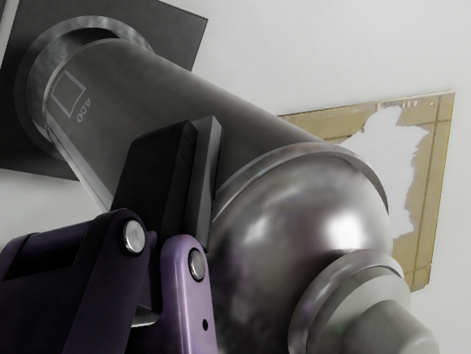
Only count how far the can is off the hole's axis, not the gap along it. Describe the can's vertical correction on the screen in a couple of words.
Move it down

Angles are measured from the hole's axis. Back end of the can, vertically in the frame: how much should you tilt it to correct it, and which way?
4°, up

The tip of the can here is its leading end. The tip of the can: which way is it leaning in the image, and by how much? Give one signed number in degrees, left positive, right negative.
2°

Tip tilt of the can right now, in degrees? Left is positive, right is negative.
+2°
